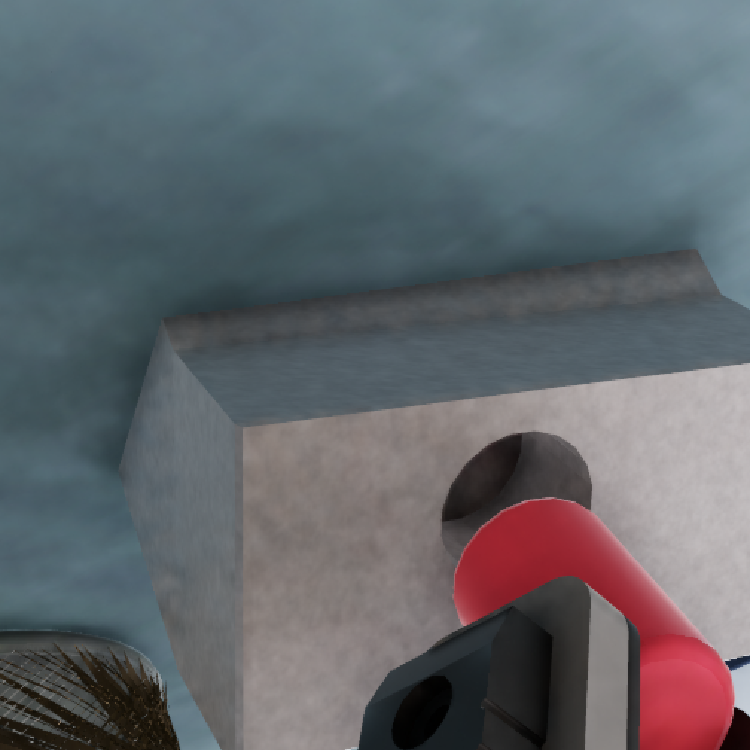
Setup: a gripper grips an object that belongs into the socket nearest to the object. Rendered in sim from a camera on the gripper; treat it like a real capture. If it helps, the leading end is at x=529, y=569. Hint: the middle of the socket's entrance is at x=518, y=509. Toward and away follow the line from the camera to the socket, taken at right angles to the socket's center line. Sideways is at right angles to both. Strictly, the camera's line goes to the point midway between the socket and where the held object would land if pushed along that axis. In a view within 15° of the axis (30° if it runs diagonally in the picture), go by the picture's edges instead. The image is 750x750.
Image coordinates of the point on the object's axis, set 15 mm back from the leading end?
x=588, y=646

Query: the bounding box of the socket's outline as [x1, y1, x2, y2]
[441, 430, 592, 587]

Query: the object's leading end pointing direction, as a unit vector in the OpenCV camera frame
[-0.41, -0.36, 0.84]

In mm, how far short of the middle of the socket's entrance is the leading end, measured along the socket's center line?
9.0 mm

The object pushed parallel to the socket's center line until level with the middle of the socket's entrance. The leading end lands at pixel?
x=492, y=533

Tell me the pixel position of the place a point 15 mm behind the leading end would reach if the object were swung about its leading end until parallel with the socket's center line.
x=600, y=636

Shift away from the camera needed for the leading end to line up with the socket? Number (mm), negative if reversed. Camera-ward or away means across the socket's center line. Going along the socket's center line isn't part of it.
0.5

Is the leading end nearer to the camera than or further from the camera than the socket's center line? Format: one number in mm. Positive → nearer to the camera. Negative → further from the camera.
0.5

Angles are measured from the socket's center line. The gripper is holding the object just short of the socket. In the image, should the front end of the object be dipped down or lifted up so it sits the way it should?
down

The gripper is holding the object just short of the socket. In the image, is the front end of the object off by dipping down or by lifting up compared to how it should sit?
up

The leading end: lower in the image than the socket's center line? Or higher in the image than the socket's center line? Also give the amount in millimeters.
3.8 mm lower

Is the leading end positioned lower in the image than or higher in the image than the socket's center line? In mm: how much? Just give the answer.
3.8 mm lower
